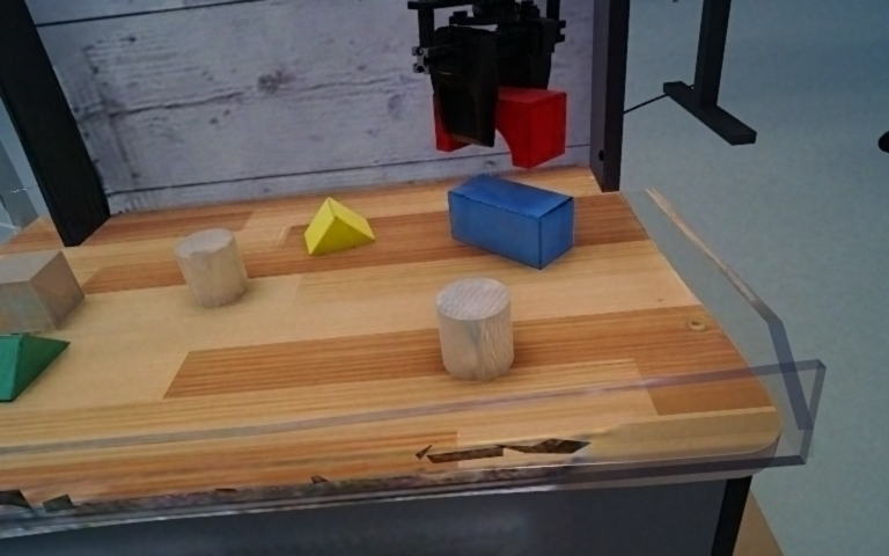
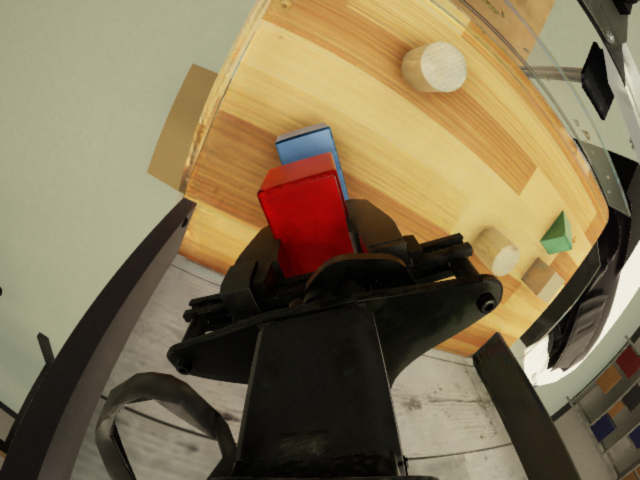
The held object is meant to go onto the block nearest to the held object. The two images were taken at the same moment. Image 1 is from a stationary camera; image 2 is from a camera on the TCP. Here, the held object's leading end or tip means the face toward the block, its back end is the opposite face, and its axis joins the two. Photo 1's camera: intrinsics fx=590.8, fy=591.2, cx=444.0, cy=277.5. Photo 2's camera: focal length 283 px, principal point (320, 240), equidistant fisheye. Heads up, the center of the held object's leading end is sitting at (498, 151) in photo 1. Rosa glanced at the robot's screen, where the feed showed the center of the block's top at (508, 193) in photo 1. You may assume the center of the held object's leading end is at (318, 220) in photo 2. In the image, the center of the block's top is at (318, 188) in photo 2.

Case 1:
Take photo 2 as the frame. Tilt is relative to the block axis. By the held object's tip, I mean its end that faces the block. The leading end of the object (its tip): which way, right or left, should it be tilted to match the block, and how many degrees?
Left, 4°

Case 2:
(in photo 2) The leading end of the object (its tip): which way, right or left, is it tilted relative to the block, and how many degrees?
Right, 4°

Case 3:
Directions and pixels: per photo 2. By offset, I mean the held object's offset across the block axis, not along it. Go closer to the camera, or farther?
Closer.

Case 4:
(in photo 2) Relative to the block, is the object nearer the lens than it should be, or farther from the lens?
Farther

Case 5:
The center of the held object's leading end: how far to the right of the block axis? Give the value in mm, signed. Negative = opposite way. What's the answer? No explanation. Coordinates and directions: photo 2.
-3
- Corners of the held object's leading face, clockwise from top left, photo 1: (435, 150), (473, 136), (566, 153), (529, 169)
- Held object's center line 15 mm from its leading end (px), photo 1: (497, 121)
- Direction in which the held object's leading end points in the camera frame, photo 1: [0.07, 0.88, 0.47]
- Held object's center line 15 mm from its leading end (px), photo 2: (318, 235)
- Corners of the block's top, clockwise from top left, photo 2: (273, 142), (330, 125), (357, 230), (308, 244)
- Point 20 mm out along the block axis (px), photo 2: (321, 202)
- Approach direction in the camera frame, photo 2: [-0.08, -0.47, 0.88]
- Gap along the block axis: 19 mm
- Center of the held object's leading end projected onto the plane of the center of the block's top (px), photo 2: (315, 205)
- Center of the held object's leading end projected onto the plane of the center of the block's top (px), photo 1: (500, 187)

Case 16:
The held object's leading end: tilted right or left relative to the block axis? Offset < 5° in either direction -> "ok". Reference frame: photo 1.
ok

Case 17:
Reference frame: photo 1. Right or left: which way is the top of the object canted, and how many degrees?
Right, 2 degrees
